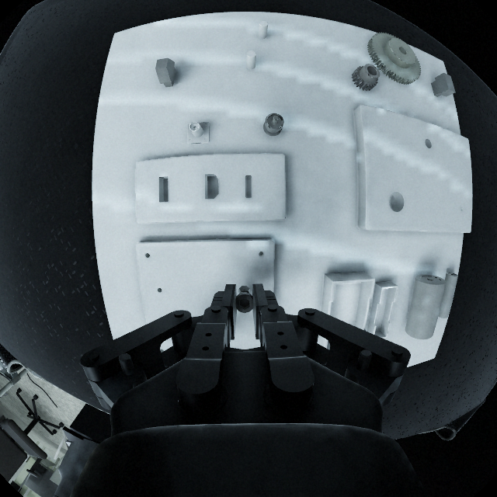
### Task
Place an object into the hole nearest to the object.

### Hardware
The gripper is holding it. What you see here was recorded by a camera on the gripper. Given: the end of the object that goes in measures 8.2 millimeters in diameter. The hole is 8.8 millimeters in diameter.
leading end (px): (244, 294)
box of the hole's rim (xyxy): [238, 285, 249, 296]
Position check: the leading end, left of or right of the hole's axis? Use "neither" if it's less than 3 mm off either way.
neither
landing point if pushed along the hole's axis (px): (244, 293)
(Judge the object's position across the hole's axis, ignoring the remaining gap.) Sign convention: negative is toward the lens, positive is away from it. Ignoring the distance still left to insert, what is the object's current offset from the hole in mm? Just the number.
2.0
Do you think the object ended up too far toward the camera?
No
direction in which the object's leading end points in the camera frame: [-0.02, -0.01, 1.00]
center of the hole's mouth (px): (244, 291)
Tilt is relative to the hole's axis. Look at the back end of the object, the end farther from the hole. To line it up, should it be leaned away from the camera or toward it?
Away
